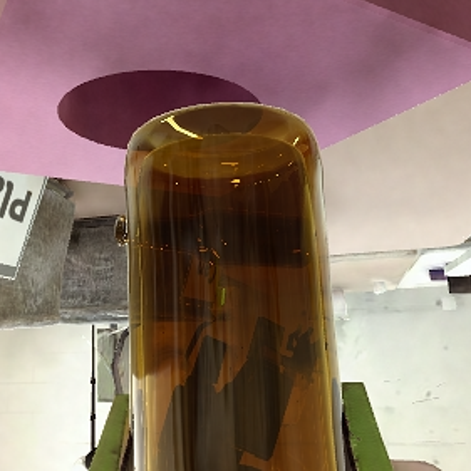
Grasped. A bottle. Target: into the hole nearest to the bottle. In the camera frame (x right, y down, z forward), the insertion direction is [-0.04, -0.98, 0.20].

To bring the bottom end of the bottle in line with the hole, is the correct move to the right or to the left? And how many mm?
Left, 16.6 mm

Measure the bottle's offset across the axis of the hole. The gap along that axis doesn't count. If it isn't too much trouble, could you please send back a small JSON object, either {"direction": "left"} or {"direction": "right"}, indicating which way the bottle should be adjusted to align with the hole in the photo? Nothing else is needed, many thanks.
{"direction": "left"}

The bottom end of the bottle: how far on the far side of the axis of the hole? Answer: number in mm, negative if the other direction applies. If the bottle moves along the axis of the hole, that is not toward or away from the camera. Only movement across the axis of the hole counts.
-6.9
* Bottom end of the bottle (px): (220, 134)
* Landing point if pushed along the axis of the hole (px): (219, 107)
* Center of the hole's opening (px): (161, 118)
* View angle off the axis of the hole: 67.2°
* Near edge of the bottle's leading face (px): (225, 97)
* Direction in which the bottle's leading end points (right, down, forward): [-0.06, -0.98, 0.19]
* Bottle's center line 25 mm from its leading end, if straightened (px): (224, 223)

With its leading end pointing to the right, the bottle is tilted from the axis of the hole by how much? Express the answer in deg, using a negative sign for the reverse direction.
-0.9
